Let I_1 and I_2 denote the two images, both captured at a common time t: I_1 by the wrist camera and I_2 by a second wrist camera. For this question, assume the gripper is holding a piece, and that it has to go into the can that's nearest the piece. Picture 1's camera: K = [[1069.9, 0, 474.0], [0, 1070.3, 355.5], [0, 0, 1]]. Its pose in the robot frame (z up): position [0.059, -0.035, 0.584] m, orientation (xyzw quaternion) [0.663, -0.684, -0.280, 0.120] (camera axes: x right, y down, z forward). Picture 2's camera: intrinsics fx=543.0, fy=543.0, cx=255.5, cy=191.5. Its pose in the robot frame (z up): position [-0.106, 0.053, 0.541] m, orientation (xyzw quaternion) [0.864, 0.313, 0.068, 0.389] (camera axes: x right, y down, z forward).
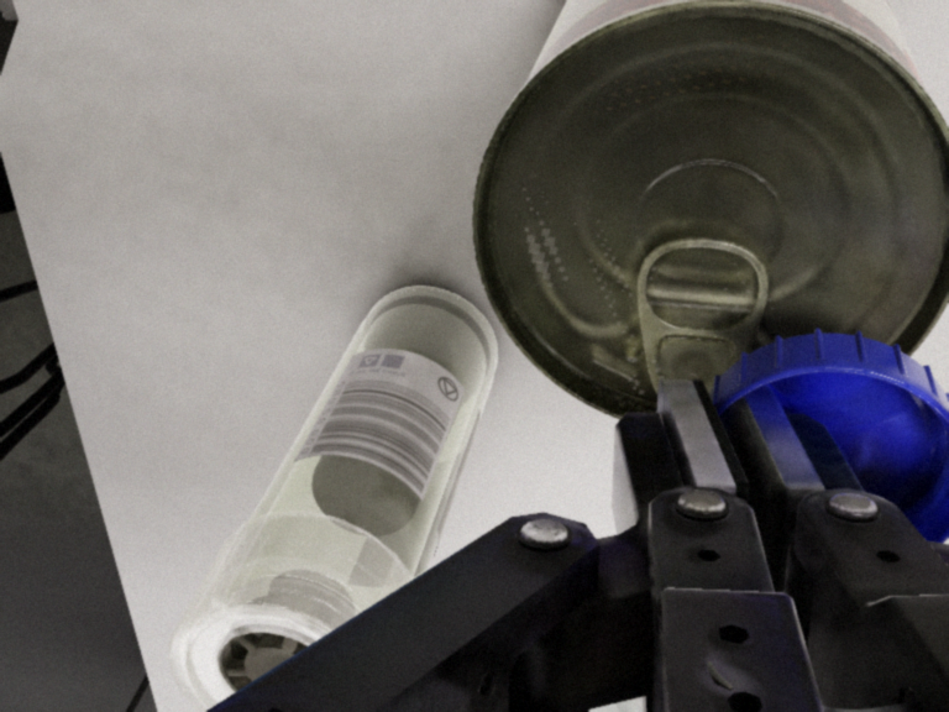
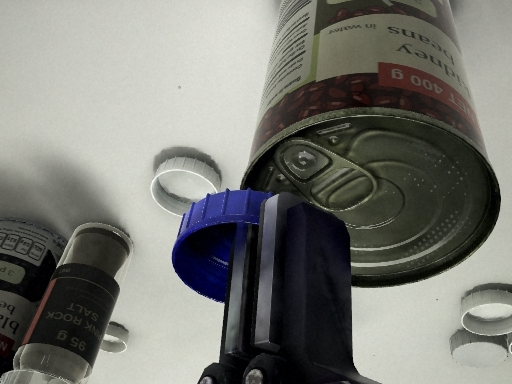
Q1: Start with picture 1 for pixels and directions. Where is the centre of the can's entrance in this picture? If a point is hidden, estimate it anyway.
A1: (707, 245)
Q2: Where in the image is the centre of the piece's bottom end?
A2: (822, 436)
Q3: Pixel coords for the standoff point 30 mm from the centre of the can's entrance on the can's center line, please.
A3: (700, 349)
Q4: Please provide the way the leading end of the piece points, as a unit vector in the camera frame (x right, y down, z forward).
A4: [0.22, -0.51, 0.83]
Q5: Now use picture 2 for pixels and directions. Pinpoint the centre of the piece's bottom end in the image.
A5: (249, 234)
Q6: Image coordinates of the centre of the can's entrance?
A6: (363, 215)
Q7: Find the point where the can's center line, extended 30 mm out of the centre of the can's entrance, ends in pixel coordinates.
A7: (365, 302)
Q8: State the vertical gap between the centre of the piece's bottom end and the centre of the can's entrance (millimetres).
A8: 12.4 mm
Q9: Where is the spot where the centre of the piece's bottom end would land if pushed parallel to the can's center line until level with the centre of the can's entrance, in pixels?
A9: (254, 202)
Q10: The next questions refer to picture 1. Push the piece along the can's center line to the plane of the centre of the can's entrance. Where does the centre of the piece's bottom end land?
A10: (817, 391)
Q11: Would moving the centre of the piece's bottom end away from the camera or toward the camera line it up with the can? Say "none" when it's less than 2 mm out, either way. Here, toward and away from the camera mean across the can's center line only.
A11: toward
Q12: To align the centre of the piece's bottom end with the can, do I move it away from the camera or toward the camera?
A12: toward
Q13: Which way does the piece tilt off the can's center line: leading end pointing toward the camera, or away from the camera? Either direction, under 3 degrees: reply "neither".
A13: neither
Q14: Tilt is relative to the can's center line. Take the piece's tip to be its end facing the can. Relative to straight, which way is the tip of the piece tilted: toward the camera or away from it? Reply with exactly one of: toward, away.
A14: away
